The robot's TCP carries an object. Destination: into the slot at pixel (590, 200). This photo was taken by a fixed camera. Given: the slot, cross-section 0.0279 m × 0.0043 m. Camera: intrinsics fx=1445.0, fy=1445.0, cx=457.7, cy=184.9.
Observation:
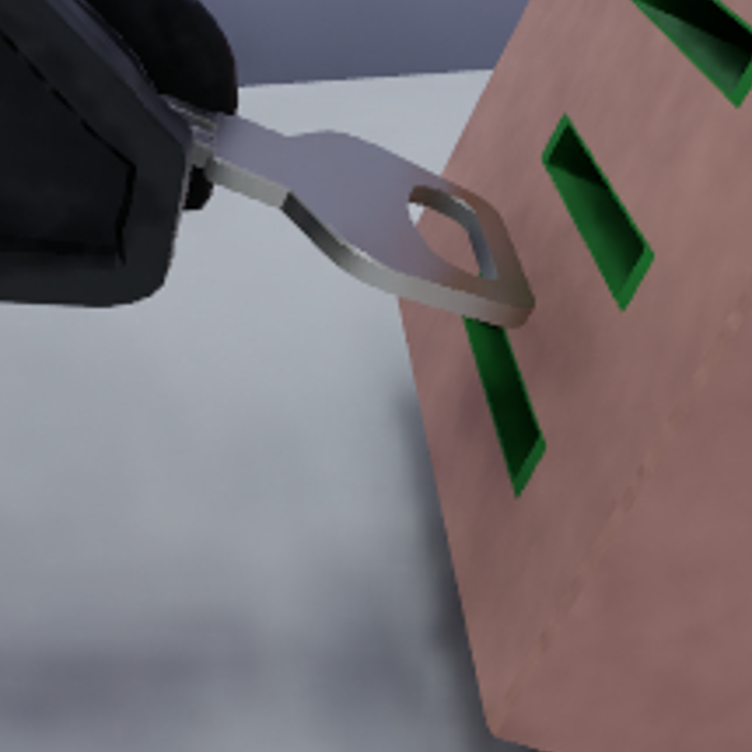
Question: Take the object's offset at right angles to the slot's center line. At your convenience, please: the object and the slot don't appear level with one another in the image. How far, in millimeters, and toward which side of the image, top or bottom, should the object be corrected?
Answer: Toward the top, 7 mm

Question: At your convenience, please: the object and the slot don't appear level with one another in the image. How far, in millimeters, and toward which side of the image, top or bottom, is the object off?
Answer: Toward the bottom, 7 mm

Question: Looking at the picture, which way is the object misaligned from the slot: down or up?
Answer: Down

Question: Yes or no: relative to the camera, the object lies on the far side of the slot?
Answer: No

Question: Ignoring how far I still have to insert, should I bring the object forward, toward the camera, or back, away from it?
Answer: I should bring it back.
